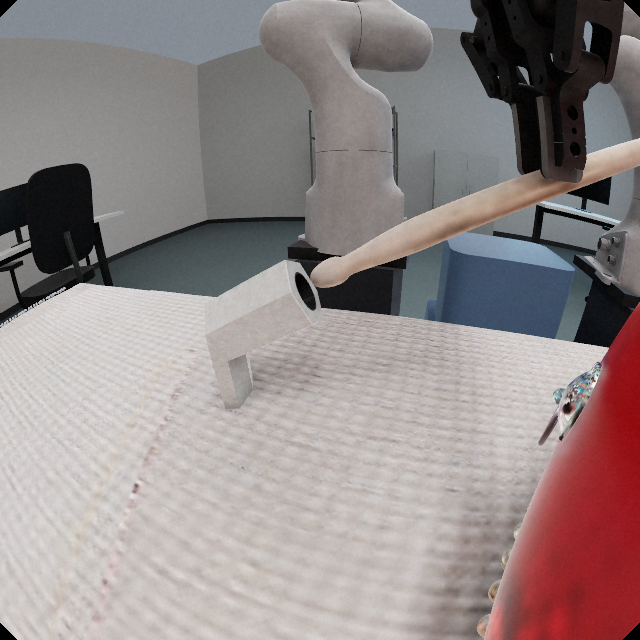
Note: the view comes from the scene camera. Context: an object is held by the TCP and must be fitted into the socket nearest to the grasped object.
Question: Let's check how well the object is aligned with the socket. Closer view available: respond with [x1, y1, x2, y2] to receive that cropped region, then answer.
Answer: [280, 210, 430, 360]
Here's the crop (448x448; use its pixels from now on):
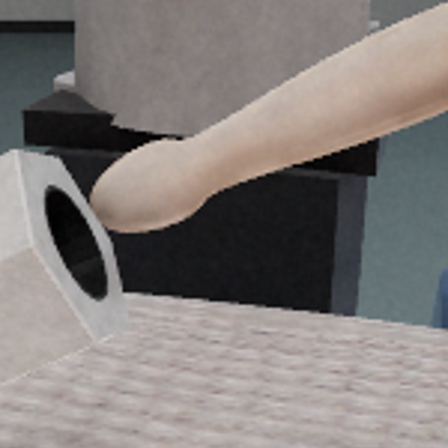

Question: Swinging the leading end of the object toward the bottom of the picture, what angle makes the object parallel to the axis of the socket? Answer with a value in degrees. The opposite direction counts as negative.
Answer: 1

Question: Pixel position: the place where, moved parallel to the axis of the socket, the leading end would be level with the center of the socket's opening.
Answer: [66, 226]

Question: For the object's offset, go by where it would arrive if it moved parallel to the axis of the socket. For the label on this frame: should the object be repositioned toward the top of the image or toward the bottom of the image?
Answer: Bottom

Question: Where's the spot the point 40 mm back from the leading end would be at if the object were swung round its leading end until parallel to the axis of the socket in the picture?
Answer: [329, 104]

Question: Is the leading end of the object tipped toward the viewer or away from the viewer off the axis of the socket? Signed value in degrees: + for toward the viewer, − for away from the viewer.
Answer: 1

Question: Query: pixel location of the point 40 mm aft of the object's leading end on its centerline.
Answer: [331, 108]

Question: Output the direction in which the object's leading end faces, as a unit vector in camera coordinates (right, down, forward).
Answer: [-0.89, 0.37, 0.28]

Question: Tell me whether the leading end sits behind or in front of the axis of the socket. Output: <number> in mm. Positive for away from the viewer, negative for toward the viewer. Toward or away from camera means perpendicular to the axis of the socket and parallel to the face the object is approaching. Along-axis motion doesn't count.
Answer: -1.2

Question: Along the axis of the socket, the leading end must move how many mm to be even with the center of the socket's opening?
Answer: 5.2 mm

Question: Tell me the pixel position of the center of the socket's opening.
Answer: [77, 242]

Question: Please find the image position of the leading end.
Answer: [95, 212]

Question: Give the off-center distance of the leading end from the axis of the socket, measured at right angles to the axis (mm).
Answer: 3.3 mm
